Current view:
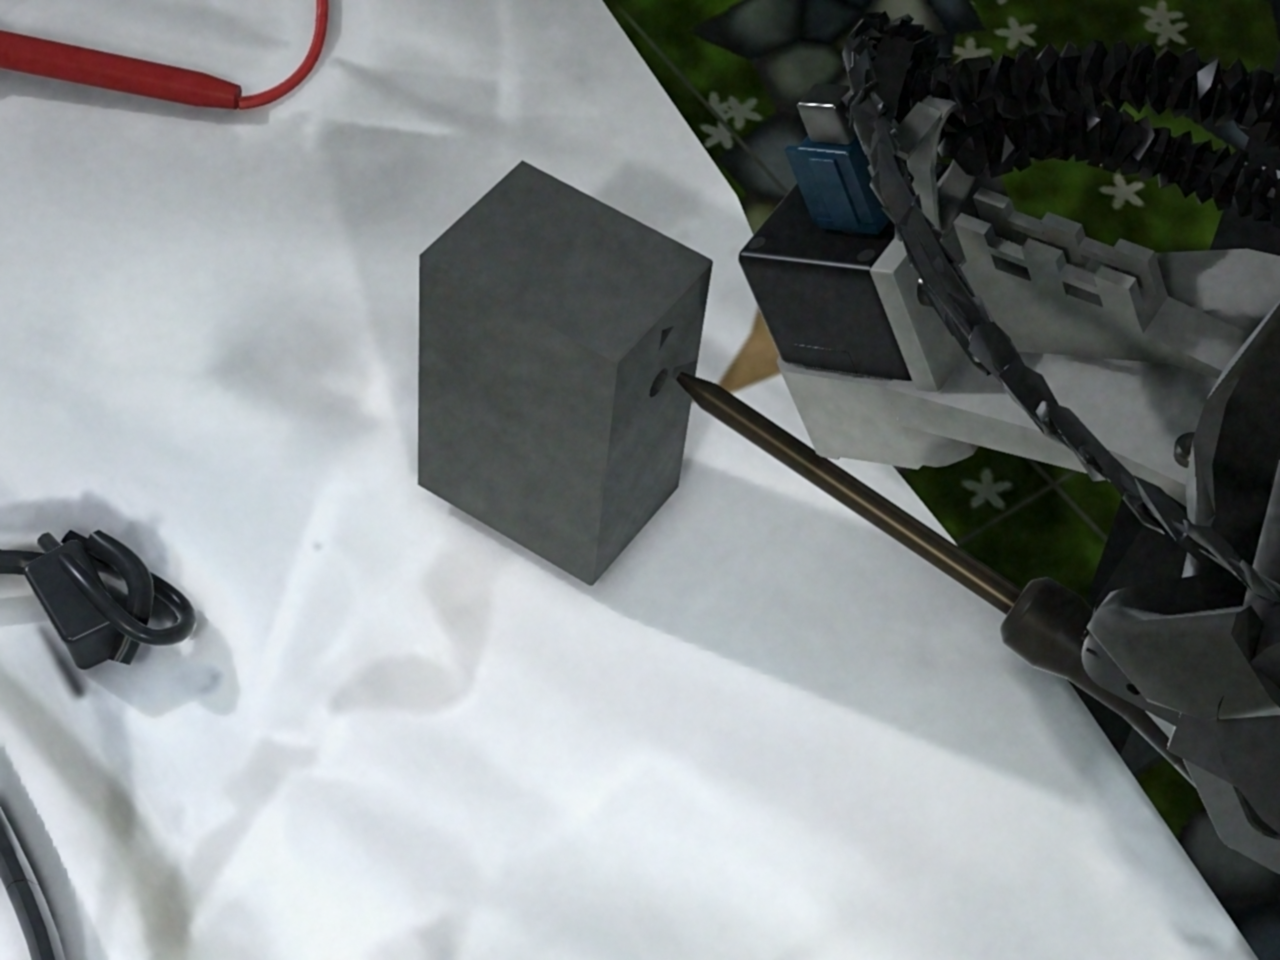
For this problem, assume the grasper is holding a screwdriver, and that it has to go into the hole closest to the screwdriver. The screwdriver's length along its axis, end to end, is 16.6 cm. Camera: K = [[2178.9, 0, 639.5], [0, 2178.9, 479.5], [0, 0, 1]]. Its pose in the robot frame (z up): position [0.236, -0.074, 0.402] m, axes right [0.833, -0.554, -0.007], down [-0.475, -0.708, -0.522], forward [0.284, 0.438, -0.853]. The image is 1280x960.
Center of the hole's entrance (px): (658, 382)
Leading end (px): (678, 376)
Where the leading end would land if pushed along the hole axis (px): (669, 370)
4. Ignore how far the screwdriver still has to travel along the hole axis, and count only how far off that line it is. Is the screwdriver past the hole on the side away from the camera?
Yes
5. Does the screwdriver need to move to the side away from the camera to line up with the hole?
No
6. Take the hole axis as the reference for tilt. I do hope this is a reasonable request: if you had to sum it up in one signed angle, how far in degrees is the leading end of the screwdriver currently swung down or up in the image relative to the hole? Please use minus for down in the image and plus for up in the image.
+5.3°
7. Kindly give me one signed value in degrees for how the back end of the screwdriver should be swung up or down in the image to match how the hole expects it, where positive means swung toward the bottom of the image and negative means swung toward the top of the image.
-5.3°
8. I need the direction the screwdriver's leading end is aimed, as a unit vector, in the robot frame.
[-0.37, 0.92, 0.16]
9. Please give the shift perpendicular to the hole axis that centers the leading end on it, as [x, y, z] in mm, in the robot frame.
[-3.5, -1.5, 0.6]
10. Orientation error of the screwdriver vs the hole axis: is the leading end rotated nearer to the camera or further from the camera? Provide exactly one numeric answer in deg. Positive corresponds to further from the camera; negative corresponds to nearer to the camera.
-7.4
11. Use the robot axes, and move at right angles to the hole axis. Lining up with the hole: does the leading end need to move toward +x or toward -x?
-x
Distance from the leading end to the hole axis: 3.8 mm
